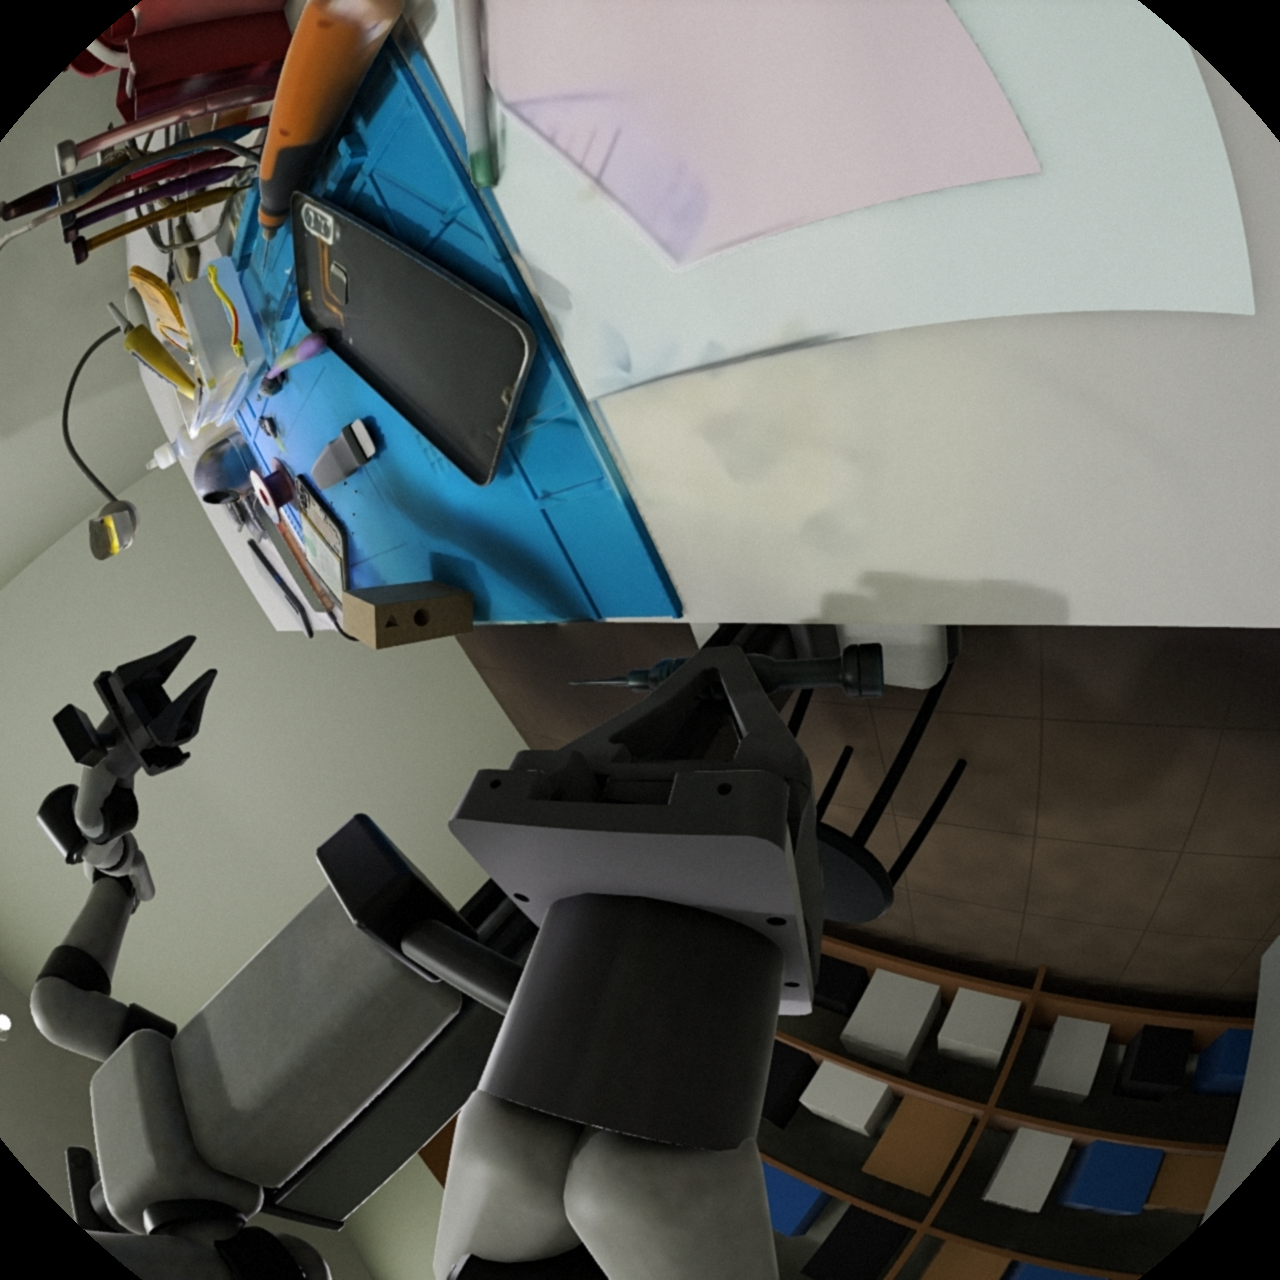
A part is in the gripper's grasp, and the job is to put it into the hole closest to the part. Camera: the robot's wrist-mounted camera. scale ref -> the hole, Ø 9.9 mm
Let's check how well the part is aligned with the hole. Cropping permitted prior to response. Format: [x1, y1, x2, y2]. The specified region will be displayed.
[380, 500, 720, 840]
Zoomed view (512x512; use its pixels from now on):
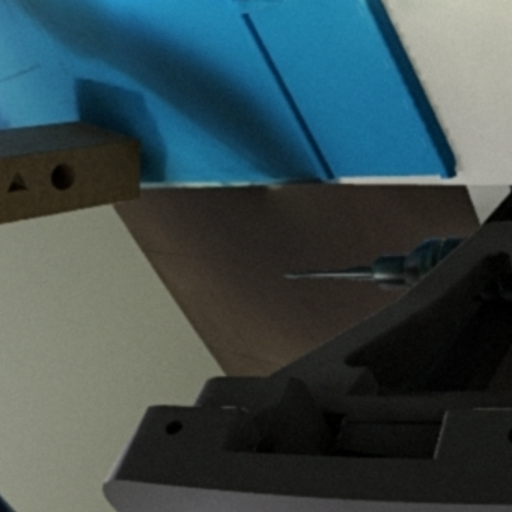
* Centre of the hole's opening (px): (63, 176)
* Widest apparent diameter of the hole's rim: 28 px
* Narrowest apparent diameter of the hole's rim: 23 px
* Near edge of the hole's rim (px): (52, 172)
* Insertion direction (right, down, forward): [-0.78, -0.23, 0.58]
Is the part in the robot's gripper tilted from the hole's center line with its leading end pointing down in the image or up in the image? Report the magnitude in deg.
Down, 20°
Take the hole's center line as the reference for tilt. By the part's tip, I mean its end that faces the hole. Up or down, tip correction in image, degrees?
Up 20°
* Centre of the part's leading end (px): (281, 275)
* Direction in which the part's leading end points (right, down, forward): [-0.91, 0.06, 0.41]
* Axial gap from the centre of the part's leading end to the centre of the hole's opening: 113.3 mm
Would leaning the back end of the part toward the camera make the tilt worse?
No
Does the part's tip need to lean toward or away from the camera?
It needs to lean away from the camera.
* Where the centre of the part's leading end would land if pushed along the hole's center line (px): (61, 183)
